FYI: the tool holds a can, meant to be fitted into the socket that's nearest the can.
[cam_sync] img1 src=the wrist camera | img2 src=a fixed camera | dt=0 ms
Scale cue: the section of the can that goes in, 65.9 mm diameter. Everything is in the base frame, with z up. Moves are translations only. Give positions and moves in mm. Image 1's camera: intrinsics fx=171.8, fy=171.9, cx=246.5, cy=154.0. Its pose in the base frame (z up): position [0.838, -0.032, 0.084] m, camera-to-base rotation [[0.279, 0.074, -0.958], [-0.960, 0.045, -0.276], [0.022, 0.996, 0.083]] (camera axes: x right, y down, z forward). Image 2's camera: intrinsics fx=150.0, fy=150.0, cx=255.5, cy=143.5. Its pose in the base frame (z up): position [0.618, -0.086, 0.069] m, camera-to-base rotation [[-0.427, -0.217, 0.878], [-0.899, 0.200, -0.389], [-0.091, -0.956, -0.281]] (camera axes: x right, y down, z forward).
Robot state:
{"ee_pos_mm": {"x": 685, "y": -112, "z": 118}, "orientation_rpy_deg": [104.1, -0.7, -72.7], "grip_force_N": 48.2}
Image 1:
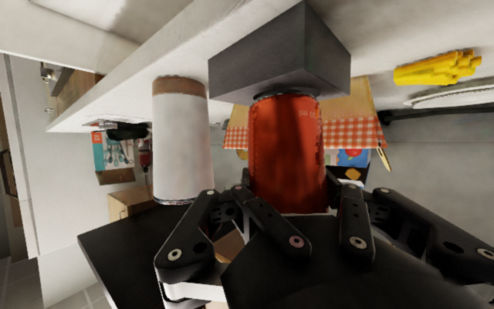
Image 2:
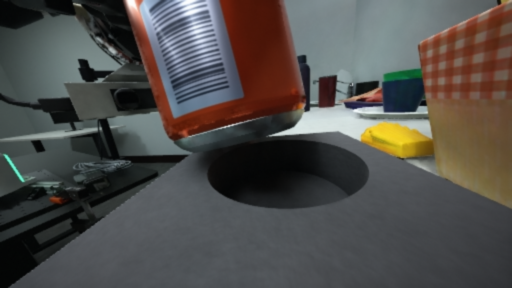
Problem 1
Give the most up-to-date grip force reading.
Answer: 48.2 N
